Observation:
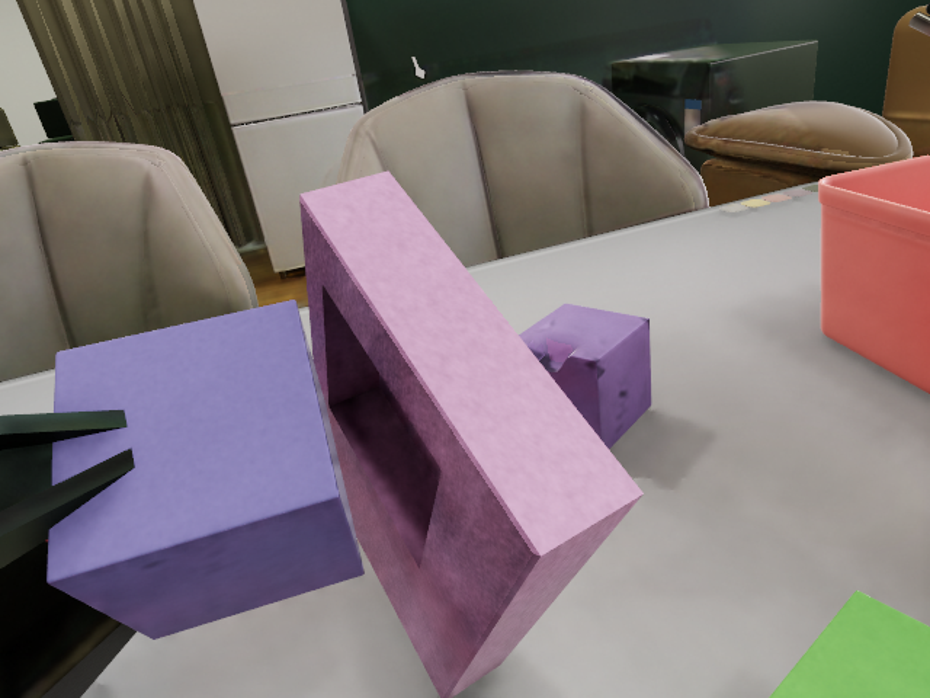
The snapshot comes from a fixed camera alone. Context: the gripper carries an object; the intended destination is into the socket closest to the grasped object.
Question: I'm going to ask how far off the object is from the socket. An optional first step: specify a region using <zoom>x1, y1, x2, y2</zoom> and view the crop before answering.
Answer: <zoom>120, 130, 630, 640</zoom>
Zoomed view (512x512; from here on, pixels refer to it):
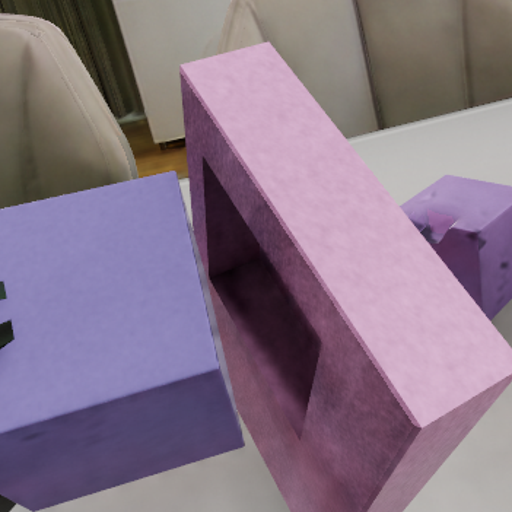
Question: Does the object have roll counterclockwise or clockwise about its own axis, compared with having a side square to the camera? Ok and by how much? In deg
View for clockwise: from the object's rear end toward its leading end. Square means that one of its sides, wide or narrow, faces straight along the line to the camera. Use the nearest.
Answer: 27 degrees counterclockwise
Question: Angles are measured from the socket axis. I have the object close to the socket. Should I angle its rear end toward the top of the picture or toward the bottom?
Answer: Bottom
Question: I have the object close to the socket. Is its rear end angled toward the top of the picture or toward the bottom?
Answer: Top
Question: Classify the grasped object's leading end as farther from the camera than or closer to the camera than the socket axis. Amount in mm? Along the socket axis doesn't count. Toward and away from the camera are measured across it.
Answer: 1.6 mm farther
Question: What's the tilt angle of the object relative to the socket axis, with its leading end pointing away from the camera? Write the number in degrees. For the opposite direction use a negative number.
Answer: -12
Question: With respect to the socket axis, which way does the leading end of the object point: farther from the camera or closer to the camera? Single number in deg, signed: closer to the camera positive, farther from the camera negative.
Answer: 12
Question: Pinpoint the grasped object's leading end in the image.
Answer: (211, 313)
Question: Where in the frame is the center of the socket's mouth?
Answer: (253, 303)
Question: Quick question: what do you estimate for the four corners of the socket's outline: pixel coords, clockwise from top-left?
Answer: (201, 150), (323, 344), (299, 440), (208, 278)
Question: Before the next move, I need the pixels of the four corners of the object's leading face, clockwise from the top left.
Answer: (174, 165), (206, 276), (245, 446), (220, 371)
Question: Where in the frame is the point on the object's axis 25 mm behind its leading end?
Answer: (120, 337)
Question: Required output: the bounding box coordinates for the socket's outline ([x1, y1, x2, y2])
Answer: [201, 150, 323, 440]
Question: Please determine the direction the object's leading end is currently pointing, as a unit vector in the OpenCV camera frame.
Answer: [0.95, -0.23, 0.20]
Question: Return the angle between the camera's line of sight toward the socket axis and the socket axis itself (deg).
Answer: 76
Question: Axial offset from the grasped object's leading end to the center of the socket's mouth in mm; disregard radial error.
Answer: 11.5 mm
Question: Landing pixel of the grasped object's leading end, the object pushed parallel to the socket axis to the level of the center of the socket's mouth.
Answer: (249, 296)
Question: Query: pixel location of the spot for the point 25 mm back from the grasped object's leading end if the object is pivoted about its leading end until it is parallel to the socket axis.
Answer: (124, 351)
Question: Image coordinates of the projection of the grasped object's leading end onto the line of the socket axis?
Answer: (216, 320)
